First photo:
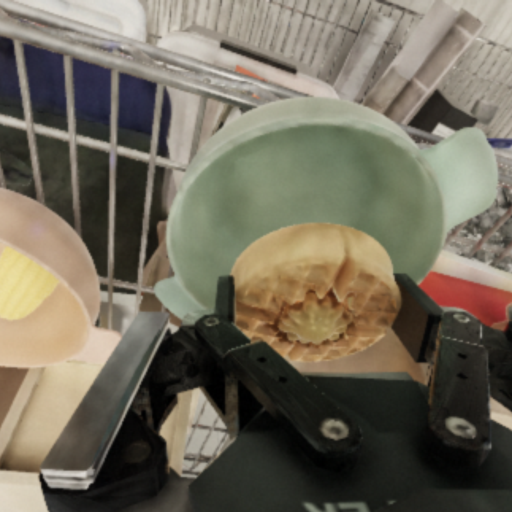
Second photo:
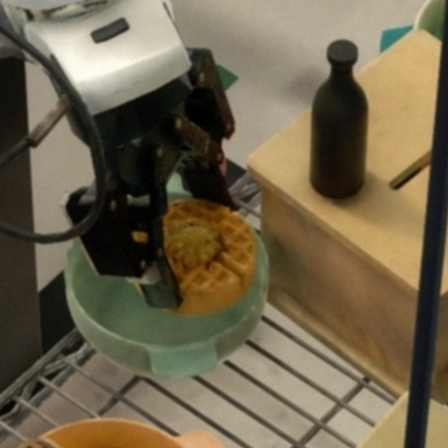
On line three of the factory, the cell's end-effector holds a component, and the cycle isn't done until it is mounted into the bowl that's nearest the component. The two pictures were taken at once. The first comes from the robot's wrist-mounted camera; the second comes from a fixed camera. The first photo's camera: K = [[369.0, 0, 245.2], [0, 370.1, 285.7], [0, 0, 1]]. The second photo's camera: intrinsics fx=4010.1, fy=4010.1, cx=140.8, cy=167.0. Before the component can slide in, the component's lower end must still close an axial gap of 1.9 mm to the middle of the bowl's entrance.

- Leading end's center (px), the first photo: [308, 282]
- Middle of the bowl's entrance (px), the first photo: [301, 255]
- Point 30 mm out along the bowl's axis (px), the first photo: [308, 307]
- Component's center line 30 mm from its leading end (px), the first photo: [315, 335]
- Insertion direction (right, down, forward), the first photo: [0.02, -0.73, 0.69]
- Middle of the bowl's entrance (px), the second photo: [166, 268]
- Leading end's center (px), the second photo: [193, 269]
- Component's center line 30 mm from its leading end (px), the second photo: [194, 235]
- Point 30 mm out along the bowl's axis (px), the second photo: [166, 234]
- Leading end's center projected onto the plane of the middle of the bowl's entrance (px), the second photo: [193, 271]
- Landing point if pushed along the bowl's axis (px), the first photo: [308, 279]
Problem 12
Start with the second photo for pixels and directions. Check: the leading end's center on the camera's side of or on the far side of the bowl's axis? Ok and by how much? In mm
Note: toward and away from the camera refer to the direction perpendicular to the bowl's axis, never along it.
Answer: Camera's side, 1.9 mm
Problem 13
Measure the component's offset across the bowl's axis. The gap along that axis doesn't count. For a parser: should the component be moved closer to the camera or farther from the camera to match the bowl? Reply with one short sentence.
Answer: It should be moved farther from the camera.
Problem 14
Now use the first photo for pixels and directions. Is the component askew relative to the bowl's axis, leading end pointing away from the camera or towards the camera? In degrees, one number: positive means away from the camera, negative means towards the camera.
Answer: -1
